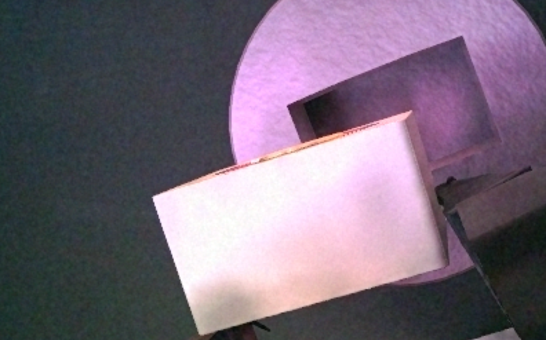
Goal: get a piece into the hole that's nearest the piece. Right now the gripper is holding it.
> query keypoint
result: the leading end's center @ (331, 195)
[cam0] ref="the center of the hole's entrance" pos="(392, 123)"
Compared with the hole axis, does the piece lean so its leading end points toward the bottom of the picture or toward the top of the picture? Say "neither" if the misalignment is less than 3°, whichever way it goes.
neither

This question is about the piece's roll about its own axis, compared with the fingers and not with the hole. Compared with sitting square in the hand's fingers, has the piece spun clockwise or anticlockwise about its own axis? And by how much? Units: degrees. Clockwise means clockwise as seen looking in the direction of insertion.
Clockwise, 8°

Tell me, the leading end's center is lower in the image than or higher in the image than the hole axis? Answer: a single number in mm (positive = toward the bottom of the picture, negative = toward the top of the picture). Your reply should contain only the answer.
+12.1

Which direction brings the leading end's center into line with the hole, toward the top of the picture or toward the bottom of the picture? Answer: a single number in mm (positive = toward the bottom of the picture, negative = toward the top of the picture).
-12.1

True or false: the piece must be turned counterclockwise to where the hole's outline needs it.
True

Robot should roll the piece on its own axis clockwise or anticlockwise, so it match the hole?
anticlockwise
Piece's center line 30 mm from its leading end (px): (305, 222)
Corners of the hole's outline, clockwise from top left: (285, 103), (461, 33), (502, 144), (327, 209)
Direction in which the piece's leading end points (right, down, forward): [0.11, -0.14, 0.98]
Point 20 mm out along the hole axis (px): (387, 128)

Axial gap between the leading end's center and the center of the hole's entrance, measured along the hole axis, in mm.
Unclear when looking along the axis: probably 18 to 37 mm. A side view would help.
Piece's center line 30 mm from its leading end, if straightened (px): (305, 222)
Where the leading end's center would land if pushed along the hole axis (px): (349, 177)
